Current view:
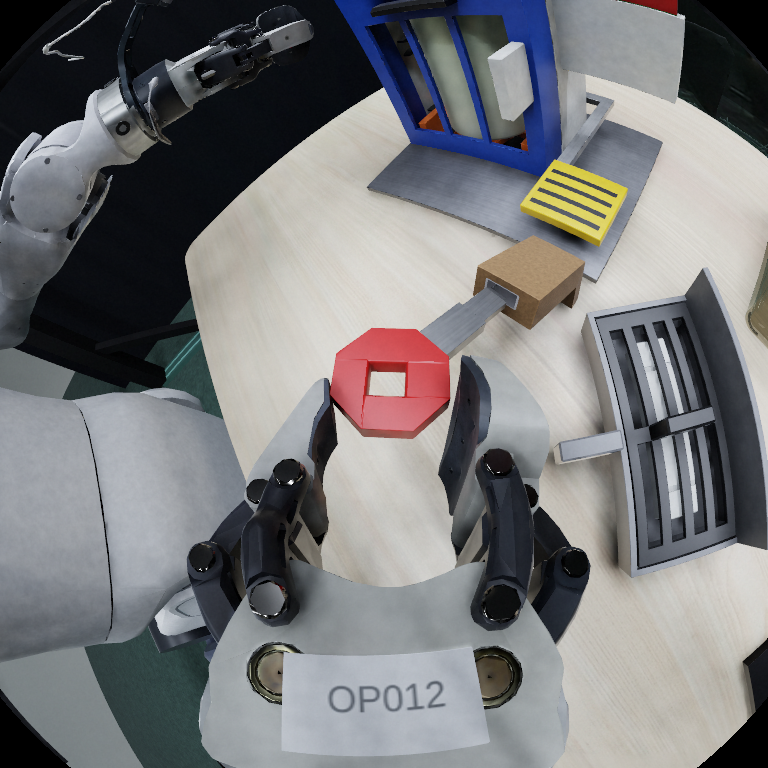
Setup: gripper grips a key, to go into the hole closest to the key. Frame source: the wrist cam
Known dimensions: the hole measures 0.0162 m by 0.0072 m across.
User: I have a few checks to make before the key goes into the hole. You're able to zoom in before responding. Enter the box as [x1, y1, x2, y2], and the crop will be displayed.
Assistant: [440, 220, 600, 380]
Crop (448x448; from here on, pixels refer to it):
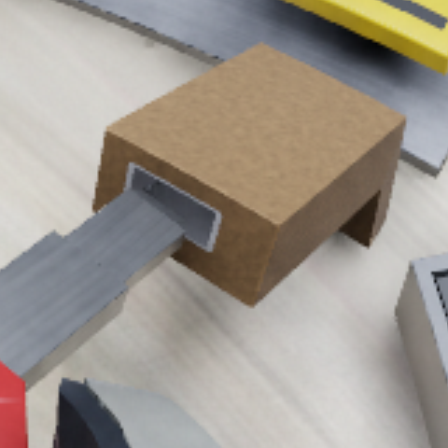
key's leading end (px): [165, 209]
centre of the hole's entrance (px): [170, 206]
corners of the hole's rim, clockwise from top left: [134, 166], [216, 213], [206, 248], [127, 201]
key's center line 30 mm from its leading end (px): [42, 306]
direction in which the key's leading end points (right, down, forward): [0.75, -0.59, 0.29]
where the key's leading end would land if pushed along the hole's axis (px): [171, 204]
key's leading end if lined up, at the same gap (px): [164, 211]
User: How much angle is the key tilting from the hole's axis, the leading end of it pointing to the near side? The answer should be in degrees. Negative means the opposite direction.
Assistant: +7
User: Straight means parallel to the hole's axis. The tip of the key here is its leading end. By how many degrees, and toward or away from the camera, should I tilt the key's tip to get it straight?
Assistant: 7 degrees, away from the camera.
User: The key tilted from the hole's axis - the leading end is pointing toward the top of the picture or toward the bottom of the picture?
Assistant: up
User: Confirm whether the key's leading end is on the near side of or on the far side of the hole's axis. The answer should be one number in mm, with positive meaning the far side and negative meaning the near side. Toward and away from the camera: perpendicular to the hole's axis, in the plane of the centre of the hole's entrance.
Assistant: -0.5
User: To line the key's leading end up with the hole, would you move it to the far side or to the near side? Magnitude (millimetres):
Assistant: far side, 0.5 mm
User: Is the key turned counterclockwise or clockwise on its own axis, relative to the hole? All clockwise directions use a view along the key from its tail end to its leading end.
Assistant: clockwise
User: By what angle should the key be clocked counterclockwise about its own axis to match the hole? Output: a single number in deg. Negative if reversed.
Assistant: +7
